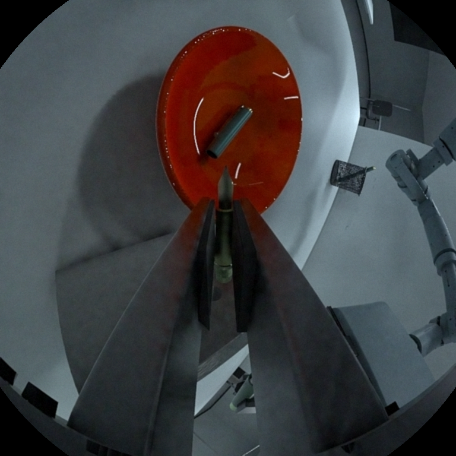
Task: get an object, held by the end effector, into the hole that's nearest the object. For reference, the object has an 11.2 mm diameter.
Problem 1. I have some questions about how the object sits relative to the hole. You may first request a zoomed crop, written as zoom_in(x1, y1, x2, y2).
zoom_in(180, 210, 290, 320)
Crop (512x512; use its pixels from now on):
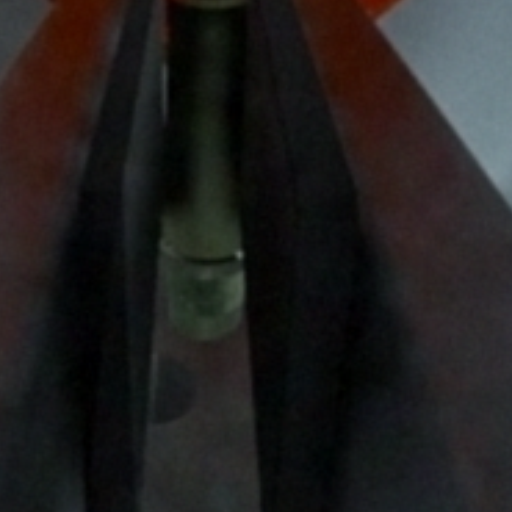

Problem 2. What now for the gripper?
Swing the object's back end 4° right, pivoting on its leading end. Move the object 5.8 mm left and 5.0 mm closer to the camera. Then guide it straight in.
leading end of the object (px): (204, 318)
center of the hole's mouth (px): (149, 387)
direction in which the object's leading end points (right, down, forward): [-0.03, 0.90, 0.44]
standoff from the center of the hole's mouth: 7.7 mm
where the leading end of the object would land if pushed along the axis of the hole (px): (199, 363)
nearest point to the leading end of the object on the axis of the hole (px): (152, 342)
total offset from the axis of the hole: 7.6 mm
